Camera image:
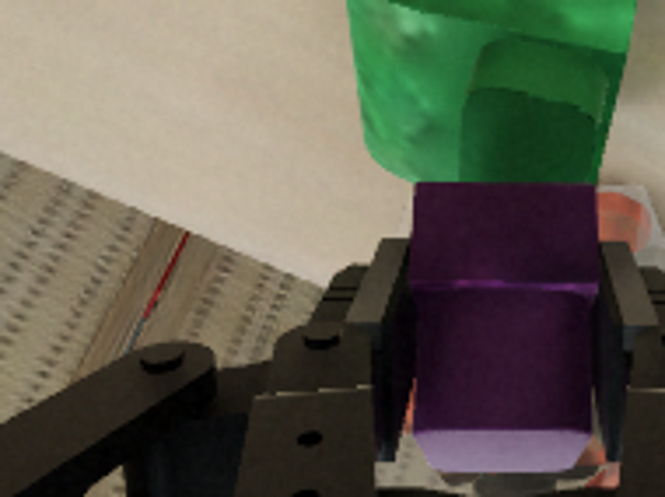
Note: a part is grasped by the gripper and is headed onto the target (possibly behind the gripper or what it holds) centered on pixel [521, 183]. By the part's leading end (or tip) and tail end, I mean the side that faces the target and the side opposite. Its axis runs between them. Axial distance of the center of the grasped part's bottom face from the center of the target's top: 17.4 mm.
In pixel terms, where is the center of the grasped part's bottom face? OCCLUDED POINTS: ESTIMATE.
(505, 246)
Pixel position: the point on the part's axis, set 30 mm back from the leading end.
(503, 401)
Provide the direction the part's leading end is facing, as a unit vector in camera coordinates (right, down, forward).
[-0.01, -0.90, 0.44]
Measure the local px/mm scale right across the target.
4.7
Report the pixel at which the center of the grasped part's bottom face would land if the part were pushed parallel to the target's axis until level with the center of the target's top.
(522, 176)
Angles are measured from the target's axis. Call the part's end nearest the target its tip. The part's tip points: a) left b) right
a
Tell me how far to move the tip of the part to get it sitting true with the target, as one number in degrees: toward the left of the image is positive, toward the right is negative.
-13°
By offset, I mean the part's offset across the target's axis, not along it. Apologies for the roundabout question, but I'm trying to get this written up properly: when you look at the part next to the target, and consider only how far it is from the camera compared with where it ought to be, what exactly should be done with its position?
Move it farther from the camera
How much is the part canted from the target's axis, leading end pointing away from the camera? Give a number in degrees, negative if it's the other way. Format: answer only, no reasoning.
-10
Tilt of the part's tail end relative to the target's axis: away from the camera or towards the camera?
Away
